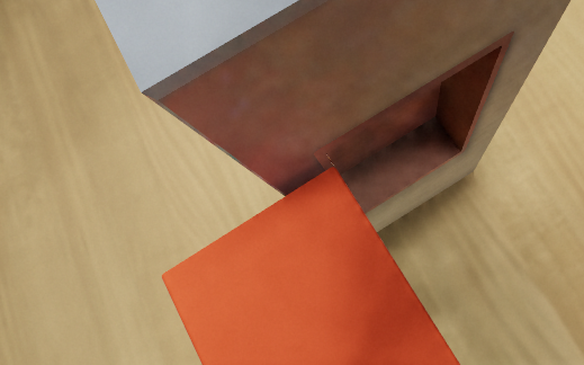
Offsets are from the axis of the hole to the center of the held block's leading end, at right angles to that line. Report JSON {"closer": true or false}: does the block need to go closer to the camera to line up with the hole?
{"closer": true}
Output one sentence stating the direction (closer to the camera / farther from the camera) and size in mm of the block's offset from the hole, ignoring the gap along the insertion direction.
The block is 3.6 mm farther from the camera.
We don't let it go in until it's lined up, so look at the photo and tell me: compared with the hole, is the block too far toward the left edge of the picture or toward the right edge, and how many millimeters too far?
Toward the left edge, 36.9 mm
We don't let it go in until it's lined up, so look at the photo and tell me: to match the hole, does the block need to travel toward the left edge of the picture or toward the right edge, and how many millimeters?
Toward the right edge, 36.9 mm
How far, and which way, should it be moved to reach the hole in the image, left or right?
36.9 mm right
